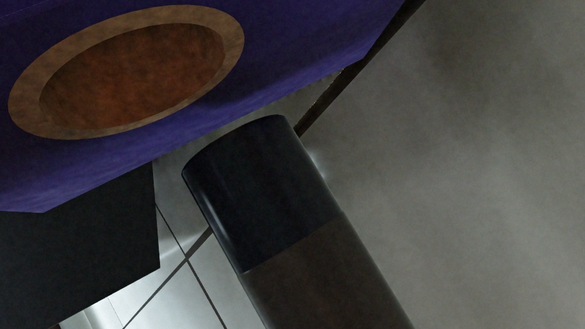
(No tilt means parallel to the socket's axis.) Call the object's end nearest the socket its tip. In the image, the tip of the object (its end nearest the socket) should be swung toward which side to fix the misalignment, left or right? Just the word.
right
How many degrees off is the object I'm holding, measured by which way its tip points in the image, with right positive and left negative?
-2°
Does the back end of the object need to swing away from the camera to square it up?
Yes
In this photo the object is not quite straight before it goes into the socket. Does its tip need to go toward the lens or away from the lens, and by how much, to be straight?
Toward the lens, 3°
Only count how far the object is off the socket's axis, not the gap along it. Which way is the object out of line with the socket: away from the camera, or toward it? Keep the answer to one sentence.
It is out of line away from the camera.
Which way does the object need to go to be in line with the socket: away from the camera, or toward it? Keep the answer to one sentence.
It needs to go toward the camera.
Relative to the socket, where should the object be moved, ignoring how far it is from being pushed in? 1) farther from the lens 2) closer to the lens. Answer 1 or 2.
2
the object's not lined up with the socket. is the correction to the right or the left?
to the left
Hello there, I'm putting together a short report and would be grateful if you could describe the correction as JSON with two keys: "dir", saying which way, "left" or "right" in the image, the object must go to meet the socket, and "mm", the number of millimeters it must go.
{"dir": "left", "mm": 9}
